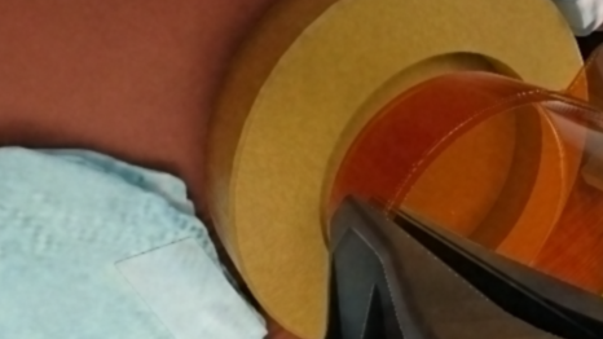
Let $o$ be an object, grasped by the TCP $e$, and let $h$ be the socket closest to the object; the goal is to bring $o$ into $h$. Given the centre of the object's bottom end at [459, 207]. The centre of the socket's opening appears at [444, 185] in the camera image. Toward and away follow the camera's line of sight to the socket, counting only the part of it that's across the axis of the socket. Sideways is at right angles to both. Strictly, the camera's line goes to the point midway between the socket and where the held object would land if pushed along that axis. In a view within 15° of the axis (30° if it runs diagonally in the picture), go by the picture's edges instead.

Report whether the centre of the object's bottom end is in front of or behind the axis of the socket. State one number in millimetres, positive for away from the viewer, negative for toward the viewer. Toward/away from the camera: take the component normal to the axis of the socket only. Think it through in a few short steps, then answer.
Leading end at [459, 207], socket at [444, 185]
Gap along the axis ≈ 15.2 mm
Pushed straight in, it lands at [432, 187]
Its miss has a component of 8.8 px toward the viewer
Scale that way ≈ 2.2 px/mm
Offset = 8.8 / 2.2 = 4.0 mm
Answer: -4.0

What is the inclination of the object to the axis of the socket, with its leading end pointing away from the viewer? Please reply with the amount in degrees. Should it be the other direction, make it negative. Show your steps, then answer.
If it were straight, the object would be seen about 46° from end-on
It's seen about 37° from end-on
Its rear end leans 46 - 37 = 9° toward the viewer, so its leading end points away from the viewer
Answer: +9

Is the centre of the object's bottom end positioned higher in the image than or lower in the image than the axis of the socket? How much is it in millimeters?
lower, 2.7 mm

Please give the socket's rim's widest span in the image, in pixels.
266 px

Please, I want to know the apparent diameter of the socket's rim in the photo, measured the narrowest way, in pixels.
195 px

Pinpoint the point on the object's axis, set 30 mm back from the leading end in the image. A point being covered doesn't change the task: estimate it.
[512, 249]

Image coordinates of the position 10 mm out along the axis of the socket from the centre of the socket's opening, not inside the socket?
[462, 198]

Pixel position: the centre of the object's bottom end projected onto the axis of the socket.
[471, 205]

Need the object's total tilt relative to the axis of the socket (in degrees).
9 degrees
